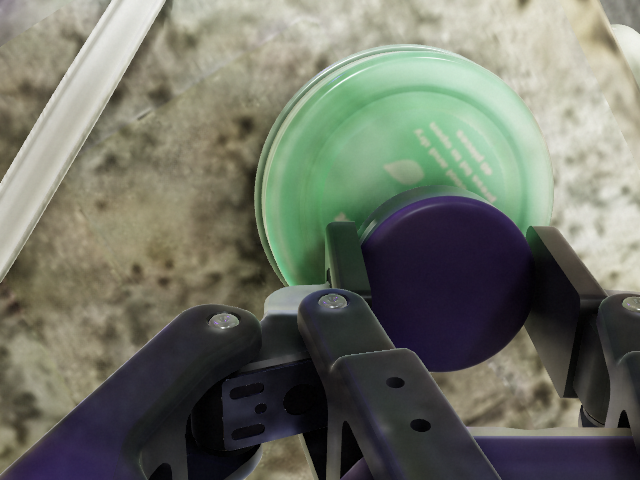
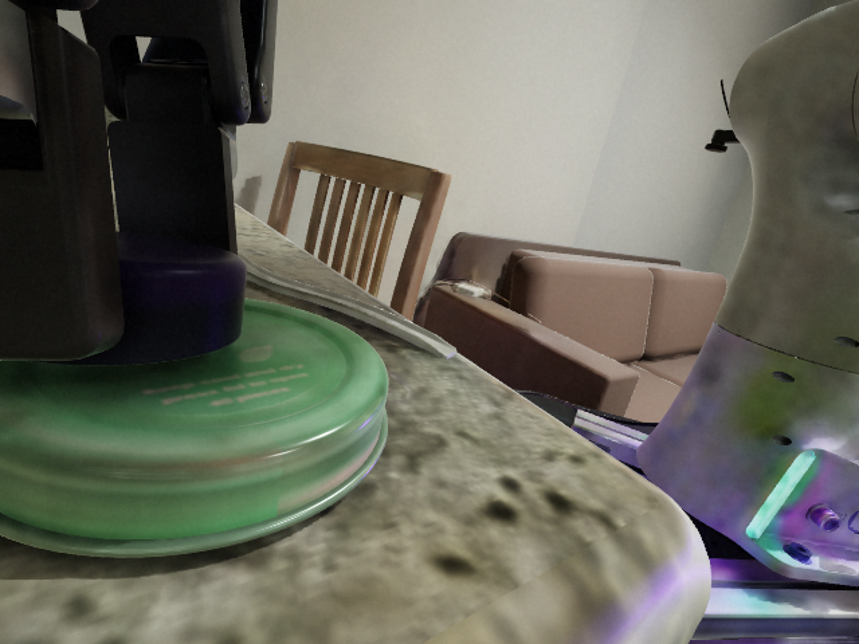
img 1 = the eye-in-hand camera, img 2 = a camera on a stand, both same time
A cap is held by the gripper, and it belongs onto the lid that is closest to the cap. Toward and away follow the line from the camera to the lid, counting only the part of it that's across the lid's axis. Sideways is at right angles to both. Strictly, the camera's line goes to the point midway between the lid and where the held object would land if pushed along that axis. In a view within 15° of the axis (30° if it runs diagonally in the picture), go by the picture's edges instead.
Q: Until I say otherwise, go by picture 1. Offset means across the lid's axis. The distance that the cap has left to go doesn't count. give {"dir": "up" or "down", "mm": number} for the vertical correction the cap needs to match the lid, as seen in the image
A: {"dir": "up", "mm": 14}
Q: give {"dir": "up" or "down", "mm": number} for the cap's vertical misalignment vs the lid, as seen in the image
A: {"dir": "down", "mm": 14}
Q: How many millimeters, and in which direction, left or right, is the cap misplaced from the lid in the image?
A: 3 mm, right
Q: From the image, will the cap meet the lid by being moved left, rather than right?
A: Yes
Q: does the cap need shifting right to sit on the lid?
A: no
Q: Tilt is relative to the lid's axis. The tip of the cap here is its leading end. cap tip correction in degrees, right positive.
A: -5.8
